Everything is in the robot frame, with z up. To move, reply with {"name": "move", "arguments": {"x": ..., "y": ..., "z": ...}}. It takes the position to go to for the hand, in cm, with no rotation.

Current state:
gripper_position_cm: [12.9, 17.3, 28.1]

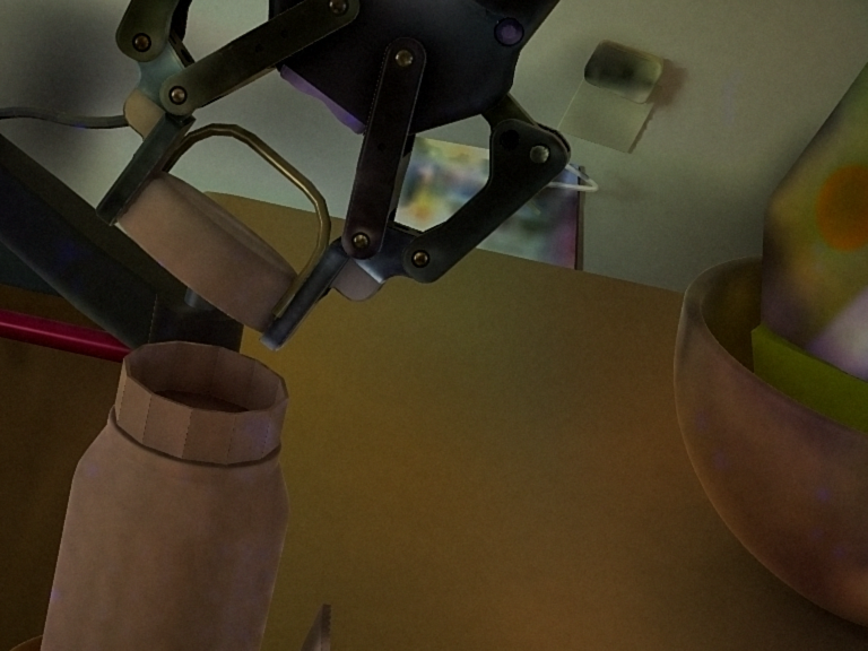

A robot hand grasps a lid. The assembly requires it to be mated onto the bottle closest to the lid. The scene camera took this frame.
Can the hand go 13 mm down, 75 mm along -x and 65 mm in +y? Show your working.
Now at [12.9, 17.3, 28.1]
Move by [-7.5, 6.5, -1.3]
x: 12.9 - 7.5 = 5.4
y: 17.3 + 6.5 = 23.8
z: 28.1 - 1.3 = 26.8
=> {"name": "move", "arguments": {"x": 5.4, "y": 23.8, "z": 26.8}}
